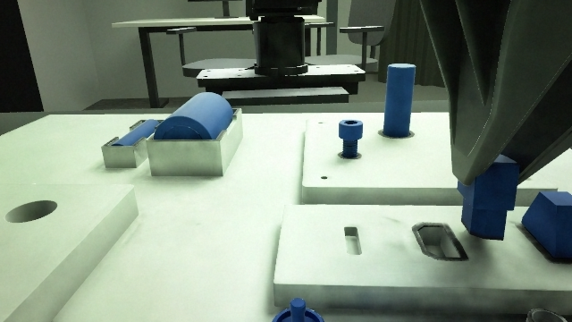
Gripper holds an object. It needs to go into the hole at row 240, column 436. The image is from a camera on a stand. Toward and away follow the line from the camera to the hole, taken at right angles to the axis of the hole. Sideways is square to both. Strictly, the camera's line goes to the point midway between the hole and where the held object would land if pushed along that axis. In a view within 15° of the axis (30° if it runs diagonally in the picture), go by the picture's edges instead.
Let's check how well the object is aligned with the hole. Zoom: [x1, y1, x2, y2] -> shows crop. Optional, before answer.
[340, 102, 560, 322]
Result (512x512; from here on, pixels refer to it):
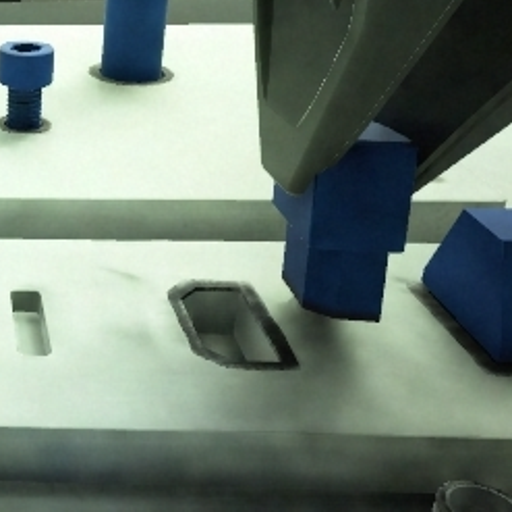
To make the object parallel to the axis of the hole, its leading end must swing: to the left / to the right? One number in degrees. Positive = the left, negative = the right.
3
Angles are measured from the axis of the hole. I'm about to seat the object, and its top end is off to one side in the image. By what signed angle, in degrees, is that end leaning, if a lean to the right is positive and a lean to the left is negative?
-3°
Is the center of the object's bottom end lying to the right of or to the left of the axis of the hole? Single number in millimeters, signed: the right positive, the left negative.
12.4
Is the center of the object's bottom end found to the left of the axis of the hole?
No
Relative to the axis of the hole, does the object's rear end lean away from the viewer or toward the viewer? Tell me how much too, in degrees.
Away, 9°
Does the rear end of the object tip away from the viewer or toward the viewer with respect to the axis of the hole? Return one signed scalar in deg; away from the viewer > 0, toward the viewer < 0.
9
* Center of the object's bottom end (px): (324, 294)
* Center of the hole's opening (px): (225, 321)
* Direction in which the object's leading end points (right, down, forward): [0.00, 0.98, 0.22]
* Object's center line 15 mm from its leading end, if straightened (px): (342, 201)
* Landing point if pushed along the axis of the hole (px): (319, 322)
